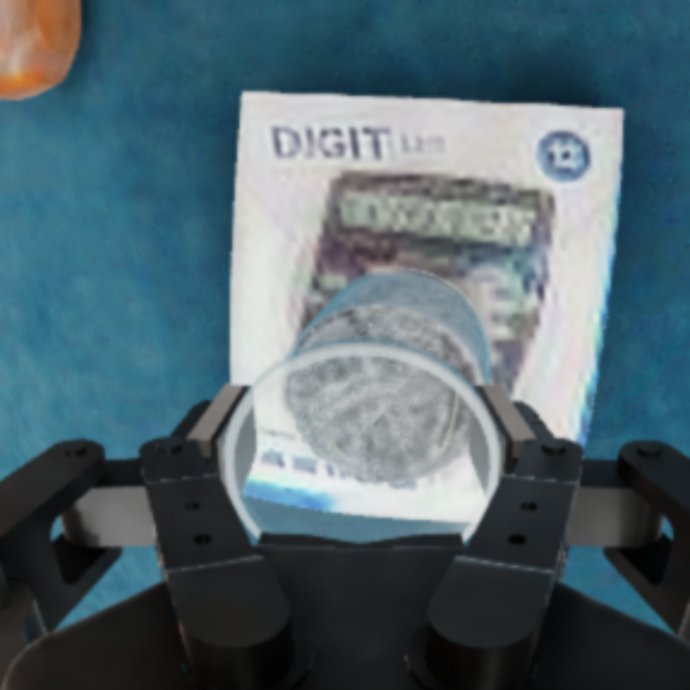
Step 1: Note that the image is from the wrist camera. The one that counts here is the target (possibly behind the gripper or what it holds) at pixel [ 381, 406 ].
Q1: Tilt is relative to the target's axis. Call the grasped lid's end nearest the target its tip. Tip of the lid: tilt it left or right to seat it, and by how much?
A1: Right by 9°

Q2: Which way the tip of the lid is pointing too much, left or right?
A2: It points too much to the left.

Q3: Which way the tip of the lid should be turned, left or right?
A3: It should be turned to the right.

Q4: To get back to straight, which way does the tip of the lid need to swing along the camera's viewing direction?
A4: Toward the camera

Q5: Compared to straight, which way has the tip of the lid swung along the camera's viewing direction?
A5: Away from the camera
